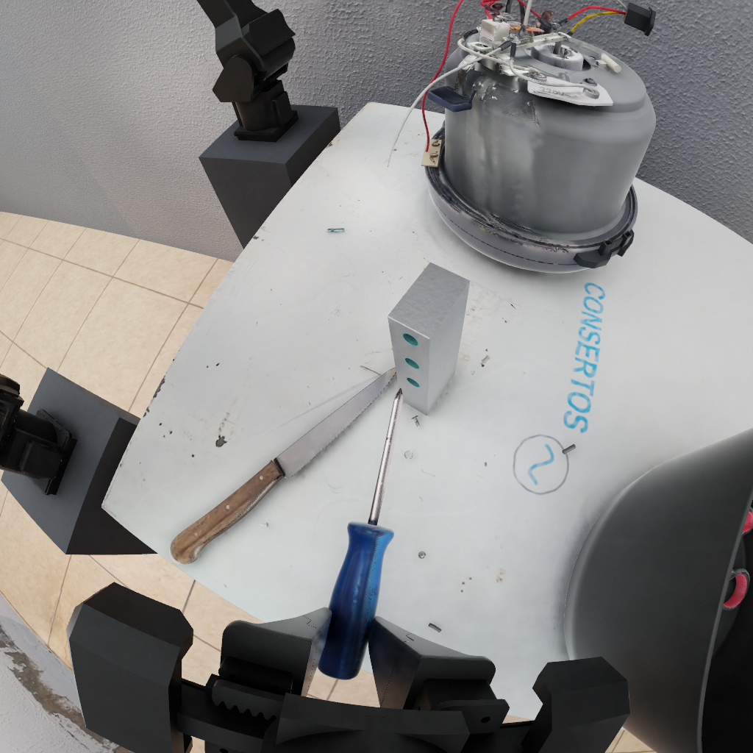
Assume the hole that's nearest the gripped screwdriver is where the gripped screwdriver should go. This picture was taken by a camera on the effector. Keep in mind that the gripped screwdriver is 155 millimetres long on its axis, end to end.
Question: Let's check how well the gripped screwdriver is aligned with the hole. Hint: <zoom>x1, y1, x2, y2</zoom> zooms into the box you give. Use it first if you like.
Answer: <zoom>340, 330, 440, 430</zoom>
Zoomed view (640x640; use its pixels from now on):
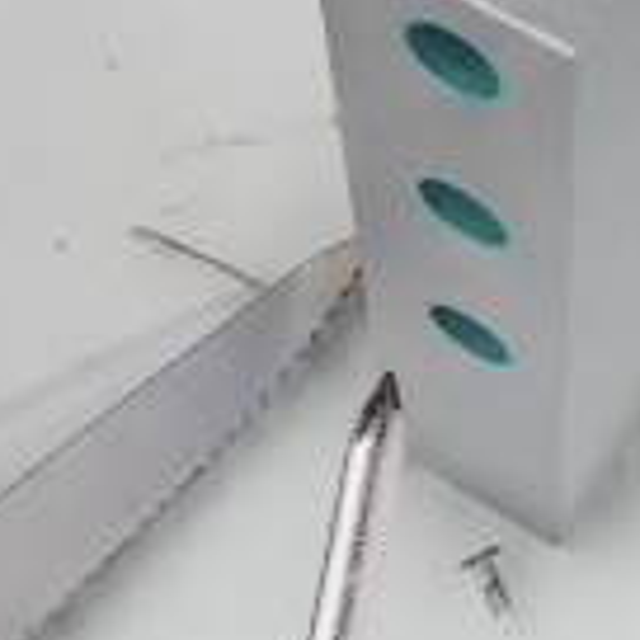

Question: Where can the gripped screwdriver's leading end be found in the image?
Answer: (391, 373)

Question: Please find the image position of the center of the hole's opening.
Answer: (462, 213)

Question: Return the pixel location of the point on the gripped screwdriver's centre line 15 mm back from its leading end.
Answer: (353, 554)

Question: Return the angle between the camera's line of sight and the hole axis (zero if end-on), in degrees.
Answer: 69.2 degrees

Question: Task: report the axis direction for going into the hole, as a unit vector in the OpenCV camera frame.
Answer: [0.57, -0.77, 0.28]

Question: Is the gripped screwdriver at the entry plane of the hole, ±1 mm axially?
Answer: No

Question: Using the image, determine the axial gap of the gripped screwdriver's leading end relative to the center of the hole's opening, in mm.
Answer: 14.8 mm

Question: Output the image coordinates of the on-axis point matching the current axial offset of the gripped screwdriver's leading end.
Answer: (362, 353)

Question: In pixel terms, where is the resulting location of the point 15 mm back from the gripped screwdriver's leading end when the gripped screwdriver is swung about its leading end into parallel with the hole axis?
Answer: (285, 522)

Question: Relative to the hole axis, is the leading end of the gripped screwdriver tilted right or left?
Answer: Left

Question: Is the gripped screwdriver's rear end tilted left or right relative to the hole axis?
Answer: Right
